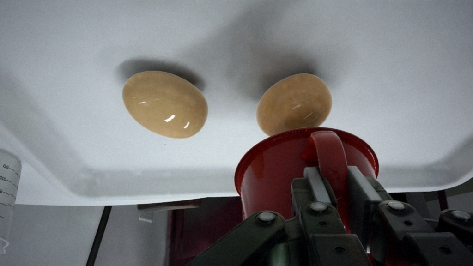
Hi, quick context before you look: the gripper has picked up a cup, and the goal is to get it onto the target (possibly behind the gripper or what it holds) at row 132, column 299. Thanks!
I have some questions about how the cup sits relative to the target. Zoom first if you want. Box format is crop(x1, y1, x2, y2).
crop(220, 16, 470, 266)
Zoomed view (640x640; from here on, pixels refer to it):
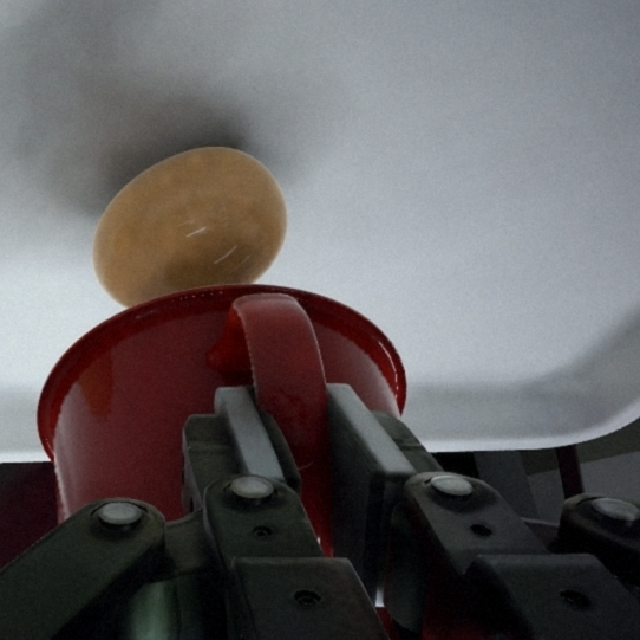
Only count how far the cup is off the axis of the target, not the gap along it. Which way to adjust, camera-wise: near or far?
Far.
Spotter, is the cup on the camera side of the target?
Yes
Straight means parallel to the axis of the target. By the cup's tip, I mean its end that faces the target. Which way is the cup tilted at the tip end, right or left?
Left
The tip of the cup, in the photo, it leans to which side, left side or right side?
left
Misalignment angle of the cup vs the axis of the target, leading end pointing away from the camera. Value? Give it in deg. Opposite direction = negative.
16
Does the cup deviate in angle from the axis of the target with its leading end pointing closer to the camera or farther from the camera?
farther
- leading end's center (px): (215, 407)
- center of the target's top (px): (202, 296)
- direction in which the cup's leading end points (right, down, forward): [0.00, -0.70, 0.71]
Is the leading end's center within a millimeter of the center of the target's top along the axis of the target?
no
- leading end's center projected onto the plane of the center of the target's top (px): (199, 289)
